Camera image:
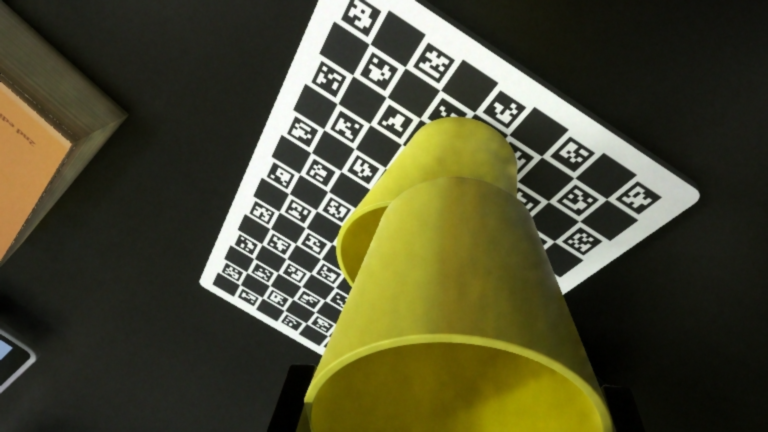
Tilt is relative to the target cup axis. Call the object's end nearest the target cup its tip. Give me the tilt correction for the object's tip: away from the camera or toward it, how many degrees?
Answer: Toward the camera, 7°
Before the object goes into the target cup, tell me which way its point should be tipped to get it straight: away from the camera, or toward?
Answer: Toward
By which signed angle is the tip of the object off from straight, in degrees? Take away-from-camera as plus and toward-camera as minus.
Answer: +7°
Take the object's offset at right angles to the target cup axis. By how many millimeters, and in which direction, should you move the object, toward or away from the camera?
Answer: 31.9 mm away from the camera
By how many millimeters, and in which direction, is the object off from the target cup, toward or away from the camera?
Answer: 31.9 mm toward the camera
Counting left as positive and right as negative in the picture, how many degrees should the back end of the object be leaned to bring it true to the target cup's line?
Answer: 10°
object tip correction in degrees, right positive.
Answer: 10
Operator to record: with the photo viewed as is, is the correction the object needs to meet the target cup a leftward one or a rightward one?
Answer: Leftward
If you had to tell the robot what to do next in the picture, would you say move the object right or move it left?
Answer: I'd say move it left.
